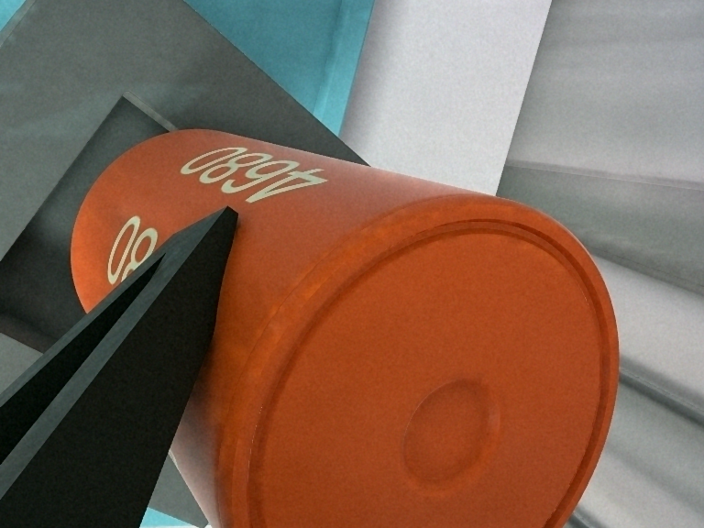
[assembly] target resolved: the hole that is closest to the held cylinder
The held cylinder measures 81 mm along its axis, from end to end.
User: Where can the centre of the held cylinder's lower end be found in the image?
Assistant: (198, 250)
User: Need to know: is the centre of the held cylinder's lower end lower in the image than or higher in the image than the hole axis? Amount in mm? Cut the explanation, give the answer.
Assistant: 5.0 mm higher
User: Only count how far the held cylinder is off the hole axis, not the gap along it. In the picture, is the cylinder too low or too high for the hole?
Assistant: It's too high in the picture.
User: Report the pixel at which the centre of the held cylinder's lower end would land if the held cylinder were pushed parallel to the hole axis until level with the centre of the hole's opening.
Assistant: (186, 241)
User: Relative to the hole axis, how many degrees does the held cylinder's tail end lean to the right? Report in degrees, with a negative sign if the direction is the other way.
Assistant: 1
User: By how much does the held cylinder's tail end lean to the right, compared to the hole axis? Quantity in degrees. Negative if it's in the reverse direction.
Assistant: 1
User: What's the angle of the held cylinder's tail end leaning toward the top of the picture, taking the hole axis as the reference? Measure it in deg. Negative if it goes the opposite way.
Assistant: 0
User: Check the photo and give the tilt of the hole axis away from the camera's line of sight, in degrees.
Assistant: 20
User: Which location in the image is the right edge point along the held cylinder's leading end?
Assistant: (306, 236)
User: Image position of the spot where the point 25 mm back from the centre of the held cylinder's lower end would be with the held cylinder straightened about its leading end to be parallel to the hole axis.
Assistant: (242, 285)
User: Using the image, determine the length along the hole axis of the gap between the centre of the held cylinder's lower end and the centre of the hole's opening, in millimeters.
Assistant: 8.2
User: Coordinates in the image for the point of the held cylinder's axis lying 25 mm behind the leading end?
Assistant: (245, 284)
